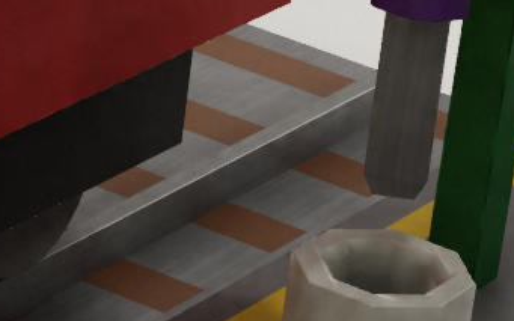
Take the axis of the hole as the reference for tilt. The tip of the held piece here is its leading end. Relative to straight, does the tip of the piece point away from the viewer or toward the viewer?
toward
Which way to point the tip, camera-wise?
Away from the camera.
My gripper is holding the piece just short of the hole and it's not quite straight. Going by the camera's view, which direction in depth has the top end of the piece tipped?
Away from the camera
